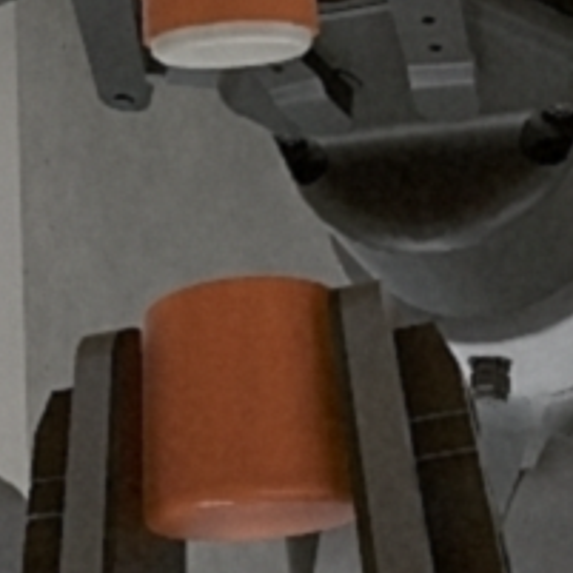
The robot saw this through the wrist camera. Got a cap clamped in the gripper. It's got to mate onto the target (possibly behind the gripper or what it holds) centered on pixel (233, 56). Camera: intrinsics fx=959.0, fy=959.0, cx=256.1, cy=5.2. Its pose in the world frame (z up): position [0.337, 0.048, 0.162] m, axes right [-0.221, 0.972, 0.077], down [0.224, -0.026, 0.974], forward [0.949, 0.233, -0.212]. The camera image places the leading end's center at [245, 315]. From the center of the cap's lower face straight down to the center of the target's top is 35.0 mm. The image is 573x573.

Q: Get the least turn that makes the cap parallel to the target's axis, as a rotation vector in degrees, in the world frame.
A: [-5, 24, 0]

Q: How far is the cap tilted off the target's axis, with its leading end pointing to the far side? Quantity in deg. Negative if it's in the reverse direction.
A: 25.0

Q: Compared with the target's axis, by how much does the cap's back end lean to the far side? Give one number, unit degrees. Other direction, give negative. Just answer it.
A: -25.0

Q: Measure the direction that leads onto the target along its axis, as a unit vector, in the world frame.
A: [0.00, 0.00, -1.00]

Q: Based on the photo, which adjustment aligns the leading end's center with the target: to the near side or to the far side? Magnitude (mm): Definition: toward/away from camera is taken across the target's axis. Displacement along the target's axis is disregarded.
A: Hard to tell from this view: probably between 8 mm to the near side and 3 mm to the far side. A closer look or another angle would help.

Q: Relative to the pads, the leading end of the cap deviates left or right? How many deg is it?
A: right, 0.4°

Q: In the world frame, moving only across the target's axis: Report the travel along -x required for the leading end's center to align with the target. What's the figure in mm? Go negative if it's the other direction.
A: 0

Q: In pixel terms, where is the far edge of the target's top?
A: [234, 68]

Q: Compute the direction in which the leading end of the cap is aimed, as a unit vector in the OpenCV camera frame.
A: [-0.08, -0.79, 0.60]

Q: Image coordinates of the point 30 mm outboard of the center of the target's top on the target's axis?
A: [249, 275]

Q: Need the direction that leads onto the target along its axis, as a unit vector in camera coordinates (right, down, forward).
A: [-0.08, -0.97, 0.21]

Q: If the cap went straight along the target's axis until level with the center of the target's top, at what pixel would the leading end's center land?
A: [226, 56]

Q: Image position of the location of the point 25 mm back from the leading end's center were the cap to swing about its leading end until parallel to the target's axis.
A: [259, 519]
